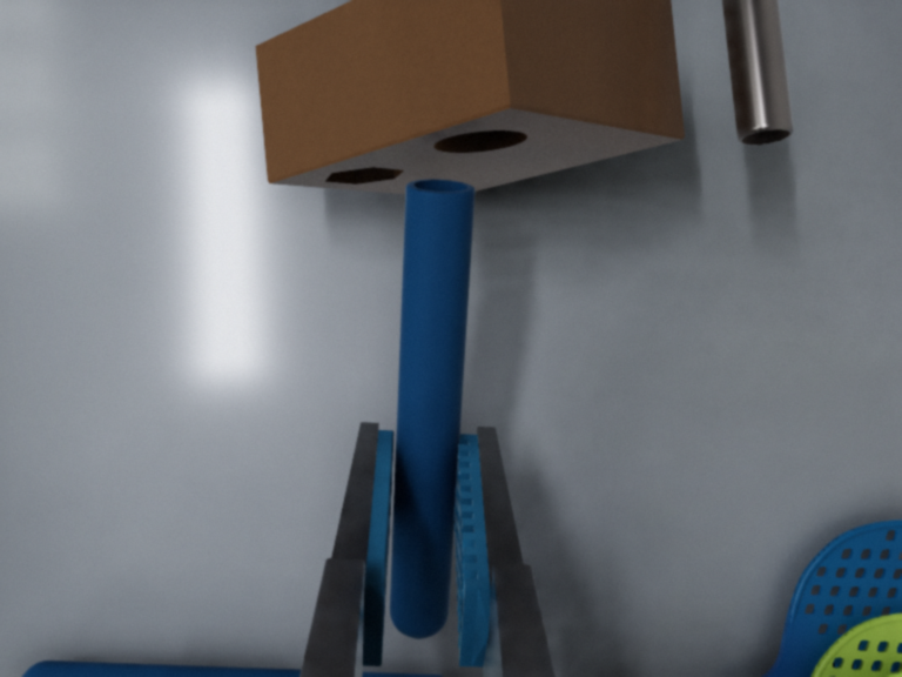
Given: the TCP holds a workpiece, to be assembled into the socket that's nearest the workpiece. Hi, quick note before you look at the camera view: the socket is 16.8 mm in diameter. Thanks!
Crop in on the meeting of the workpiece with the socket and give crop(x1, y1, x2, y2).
crop(280, 40, 620, 380)
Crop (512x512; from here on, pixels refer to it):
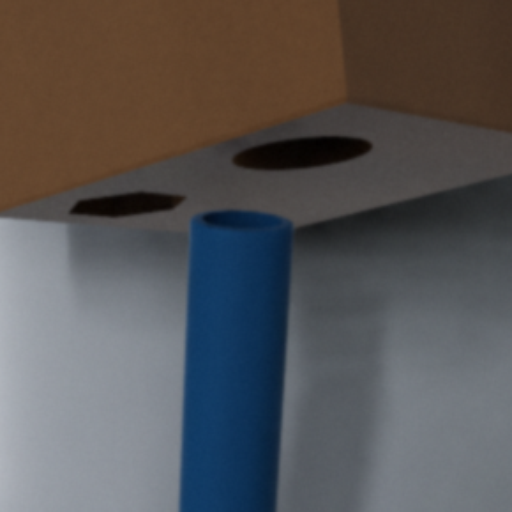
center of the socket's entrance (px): [302, 153]
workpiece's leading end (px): [242, 219]
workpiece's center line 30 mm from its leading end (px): [230, 459]
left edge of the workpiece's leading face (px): [189, 217]
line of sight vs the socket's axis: 78°
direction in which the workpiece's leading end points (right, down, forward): [0.05, -0.94, -0.35]
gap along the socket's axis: 0.008 m
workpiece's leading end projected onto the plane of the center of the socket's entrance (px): [236, 155]

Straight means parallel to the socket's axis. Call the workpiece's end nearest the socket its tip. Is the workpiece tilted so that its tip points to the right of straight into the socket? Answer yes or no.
yes

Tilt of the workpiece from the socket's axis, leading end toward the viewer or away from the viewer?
toward

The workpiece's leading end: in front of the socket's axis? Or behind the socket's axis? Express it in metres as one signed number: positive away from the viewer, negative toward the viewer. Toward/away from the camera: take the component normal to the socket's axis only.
-0.003
